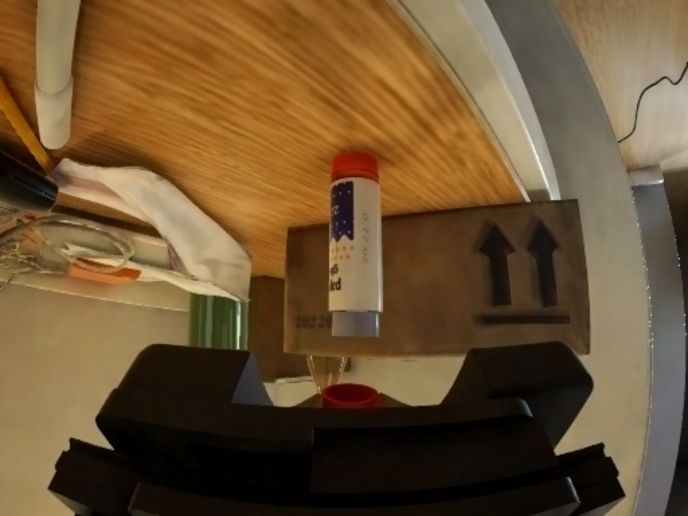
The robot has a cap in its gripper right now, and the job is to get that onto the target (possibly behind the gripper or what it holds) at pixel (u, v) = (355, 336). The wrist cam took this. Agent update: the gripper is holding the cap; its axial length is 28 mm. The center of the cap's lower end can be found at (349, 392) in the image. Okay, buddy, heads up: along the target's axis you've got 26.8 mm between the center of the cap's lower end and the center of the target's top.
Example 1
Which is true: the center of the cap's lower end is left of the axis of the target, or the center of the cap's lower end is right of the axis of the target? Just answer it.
left
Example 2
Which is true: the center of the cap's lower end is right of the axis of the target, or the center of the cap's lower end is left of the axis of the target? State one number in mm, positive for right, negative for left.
-2.1
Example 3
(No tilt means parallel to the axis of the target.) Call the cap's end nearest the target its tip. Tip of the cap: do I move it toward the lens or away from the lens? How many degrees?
Away from the lens, 12°
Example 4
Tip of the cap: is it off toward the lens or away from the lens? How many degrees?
Toward the lens, 12°
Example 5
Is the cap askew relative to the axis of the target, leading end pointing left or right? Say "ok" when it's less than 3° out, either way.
ok
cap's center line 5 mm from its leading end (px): (349, 402)
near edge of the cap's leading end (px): (349, 403)
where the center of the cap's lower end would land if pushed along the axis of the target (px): (351, 336)
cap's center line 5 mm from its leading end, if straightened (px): (349, 402)
